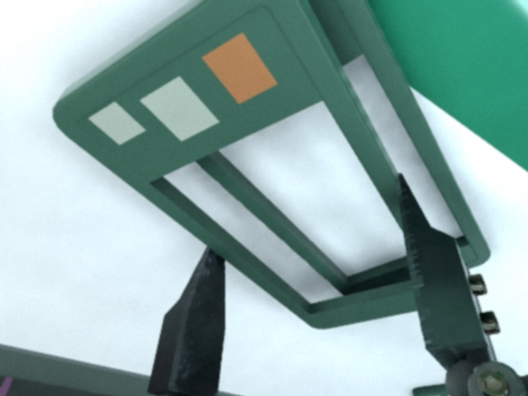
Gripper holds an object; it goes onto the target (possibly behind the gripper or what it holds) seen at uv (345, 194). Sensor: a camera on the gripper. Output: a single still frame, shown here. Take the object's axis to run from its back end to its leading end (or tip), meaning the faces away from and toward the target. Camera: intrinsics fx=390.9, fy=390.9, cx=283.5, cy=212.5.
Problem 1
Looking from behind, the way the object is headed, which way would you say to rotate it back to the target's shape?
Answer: Counterclockwise.

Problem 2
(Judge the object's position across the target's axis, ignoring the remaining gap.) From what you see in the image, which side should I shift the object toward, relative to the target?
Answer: The right

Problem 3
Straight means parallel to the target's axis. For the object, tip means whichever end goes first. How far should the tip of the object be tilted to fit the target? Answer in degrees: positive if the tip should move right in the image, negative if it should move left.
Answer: -2°

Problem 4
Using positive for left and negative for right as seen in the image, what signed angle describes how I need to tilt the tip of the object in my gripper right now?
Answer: 2°

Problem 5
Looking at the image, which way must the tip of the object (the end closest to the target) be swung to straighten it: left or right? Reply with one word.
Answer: left

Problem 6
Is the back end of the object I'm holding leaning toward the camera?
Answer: No.

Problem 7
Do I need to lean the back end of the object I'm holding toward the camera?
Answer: Yes.

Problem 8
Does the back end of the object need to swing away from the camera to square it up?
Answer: No
